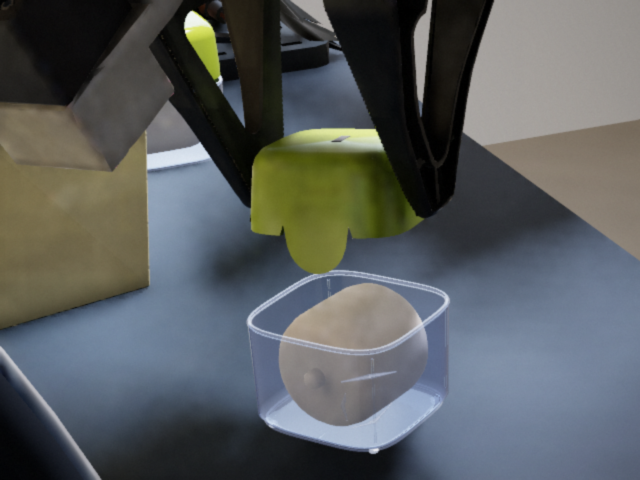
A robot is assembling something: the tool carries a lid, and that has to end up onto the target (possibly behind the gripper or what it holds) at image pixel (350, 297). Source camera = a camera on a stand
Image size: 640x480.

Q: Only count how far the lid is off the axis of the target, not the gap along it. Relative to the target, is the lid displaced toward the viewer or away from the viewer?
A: Toward the viewer
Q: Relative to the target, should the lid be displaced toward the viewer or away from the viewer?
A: Away from the viewer
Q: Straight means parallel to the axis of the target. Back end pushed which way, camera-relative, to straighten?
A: Toward the camera.
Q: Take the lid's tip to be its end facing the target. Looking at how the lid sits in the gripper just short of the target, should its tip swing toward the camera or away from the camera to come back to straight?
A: Its tip should swing 9° away from the camera.
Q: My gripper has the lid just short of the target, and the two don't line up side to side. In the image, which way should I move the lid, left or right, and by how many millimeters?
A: Right, 0.9 mm
